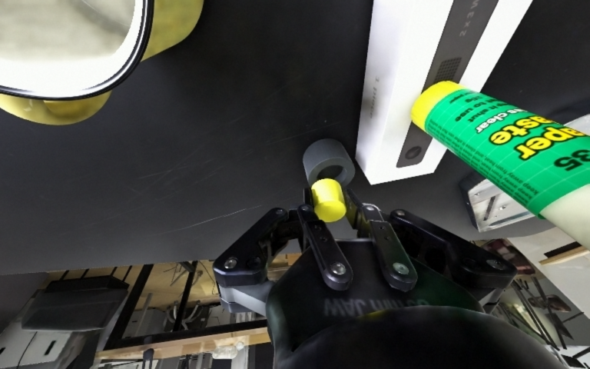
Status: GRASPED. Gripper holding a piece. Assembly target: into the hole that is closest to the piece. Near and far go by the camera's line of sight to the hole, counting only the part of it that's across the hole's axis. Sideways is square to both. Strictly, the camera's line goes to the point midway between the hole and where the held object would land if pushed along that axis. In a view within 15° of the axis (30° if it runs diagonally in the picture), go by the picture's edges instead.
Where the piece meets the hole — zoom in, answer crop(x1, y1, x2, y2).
crop(260, 150, 360, 250)
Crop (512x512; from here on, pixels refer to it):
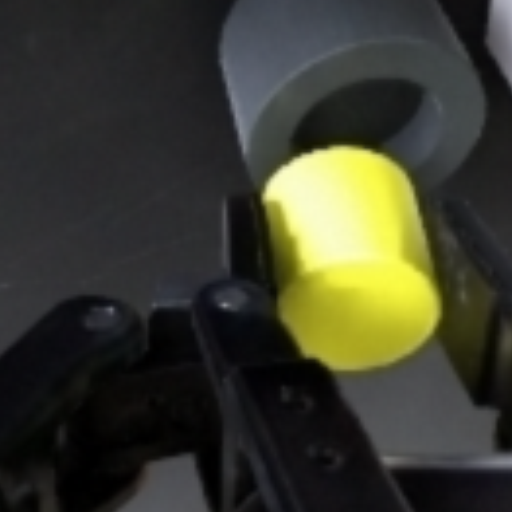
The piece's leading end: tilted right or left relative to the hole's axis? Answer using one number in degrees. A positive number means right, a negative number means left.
5
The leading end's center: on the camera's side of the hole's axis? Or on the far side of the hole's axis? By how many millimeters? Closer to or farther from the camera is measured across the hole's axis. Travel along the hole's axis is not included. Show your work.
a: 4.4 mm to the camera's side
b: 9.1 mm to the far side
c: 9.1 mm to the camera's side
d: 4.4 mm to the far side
Leading end at [336, 207], hole at [366, 138]
Gap along the axis ≈ 10.6 mm
Pushed straight in, it lands at [323, 169]
Its miss has a component of 14.6 px away from the camera
Scale that way ≈ 3.33 px/mm
Offset = 14.6 / 3.33 = 4.4 mm
Answer: d
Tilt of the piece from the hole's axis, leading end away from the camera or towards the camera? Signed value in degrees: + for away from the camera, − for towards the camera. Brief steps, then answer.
If it were straight, the piece would be seen about 50° from end-on
It's seen about 43° from end-on
Its tail end leans 50 - 43 = 7° towards the camera, so its leading end points away from the camera
Answer: 7
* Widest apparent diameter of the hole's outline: 159 px
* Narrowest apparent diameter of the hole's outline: 108 px
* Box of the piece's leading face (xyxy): [260, 146, 412, 260]
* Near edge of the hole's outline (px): [348, 84]
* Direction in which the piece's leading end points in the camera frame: [0.02, -0.64, 0.77]
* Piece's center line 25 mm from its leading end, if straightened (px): [369, 309]
